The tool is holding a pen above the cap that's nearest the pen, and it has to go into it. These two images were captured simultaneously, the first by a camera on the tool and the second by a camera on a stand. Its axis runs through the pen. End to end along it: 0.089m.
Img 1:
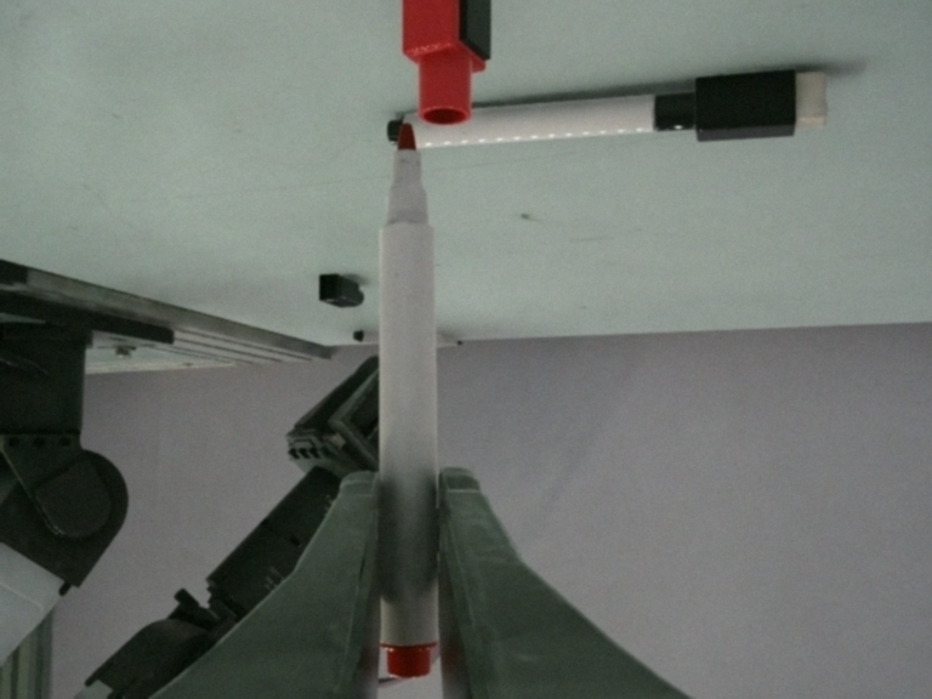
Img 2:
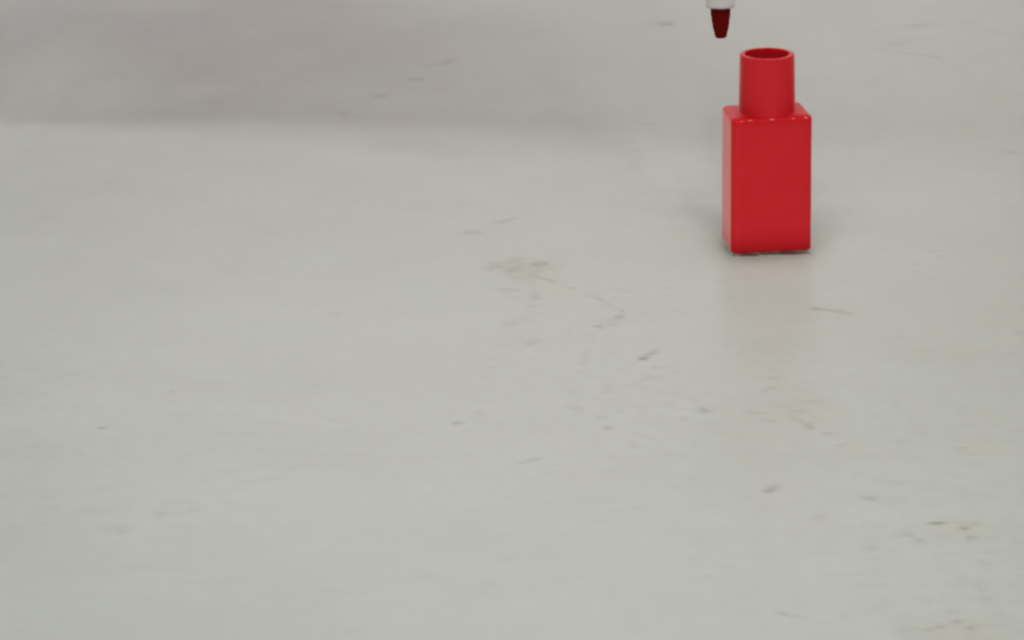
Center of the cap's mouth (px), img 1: (444, 116)
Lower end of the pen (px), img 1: (406, 124)
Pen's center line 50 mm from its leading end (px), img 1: (408, 421)
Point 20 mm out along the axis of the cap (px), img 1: (444, 228)
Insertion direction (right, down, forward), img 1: [0.00, -0.99, 0.12]
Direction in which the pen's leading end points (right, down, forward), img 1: [-0.01, -0.99, 0.14]
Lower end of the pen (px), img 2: (720, 37)
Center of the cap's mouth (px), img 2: (767, 53)
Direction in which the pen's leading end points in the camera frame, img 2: [0.03, 0.96, 0.28]
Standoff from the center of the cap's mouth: 4 mm
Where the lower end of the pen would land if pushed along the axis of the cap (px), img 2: (720, 59)
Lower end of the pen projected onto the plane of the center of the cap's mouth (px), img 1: (406, 102)
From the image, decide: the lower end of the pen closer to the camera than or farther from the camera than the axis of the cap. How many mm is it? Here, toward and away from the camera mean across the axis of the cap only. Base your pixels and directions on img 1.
Closer, 6 mm
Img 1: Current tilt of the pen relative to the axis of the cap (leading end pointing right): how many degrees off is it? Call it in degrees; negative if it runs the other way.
-1
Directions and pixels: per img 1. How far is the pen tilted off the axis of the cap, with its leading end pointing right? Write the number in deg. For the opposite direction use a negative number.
-1
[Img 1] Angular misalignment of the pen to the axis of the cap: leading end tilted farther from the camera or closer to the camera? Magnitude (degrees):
Farther, 1°
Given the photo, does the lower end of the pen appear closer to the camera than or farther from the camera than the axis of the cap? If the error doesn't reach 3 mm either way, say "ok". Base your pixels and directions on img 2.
Closer
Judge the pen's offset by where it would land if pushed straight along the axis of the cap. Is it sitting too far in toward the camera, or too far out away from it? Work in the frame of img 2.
Too far in toward the camera
